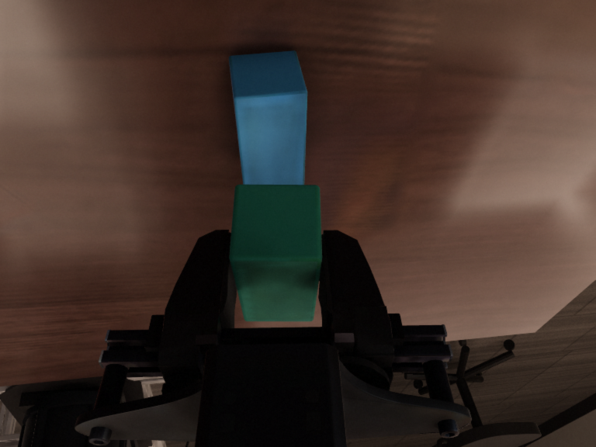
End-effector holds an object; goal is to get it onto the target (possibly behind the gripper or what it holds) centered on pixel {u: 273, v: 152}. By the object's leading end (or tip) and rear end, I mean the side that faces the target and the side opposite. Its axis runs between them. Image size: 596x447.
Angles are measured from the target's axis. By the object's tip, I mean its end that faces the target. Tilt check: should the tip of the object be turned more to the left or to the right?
left
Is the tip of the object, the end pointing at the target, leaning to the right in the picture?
Yes
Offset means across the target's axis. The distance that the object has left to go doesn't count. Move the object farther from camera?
No
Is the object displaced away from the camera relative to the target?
Yes
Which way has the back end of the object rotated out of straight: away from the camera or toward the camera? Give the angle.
Away from the camera, 7°
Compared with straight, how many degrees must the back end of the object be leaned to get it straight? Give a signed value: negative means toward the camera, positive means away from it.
-7°
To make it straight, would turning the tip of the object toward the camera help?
No
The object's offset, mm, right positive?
-3 mm
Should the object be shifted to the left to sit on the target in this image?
No
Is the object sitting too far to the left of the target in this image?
Yes
